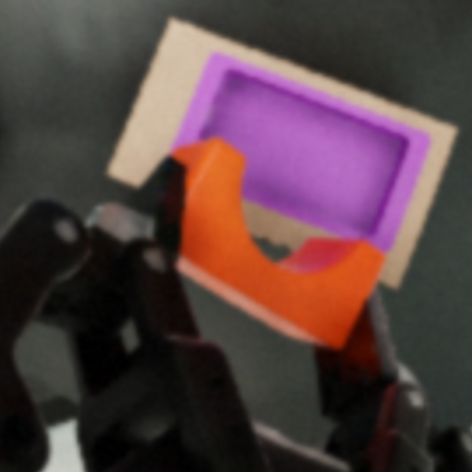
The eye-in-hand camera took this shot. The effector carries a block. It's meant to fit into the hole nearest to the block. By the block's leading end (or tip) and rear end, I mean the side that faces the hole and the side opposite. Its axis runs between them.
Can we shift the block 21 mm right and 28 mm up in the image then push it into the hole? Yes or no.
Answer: No. Tilt the block's rear end 27 degrees left, pivoting on its leading end. Roll it 10 degrees counterclockwise, as seen from its rear end. Then make that move, and slide it straight in.

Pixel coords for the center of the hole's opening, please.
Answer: (300, 152)

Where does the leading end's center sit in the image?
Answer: (234, 245)

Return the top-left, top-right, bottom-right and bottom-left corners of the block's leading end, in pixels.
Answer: (175, 145), (331, 251), (288, 336), (121, 234)

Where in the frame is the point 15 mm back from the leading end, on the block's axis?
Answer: (258, 247)

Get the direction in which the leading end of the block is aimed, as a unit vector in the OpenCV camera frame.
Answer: [-0.36, 0.18, 0.92]

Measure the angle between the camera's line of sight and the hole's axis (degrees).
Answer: 5

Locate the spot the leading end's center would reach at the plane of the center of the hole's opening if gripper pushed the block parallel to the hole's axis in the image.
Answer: (236, 238)

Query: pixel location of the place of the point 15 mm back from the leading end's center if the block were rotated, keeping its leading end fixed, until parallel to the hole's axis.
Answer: (232, 250)
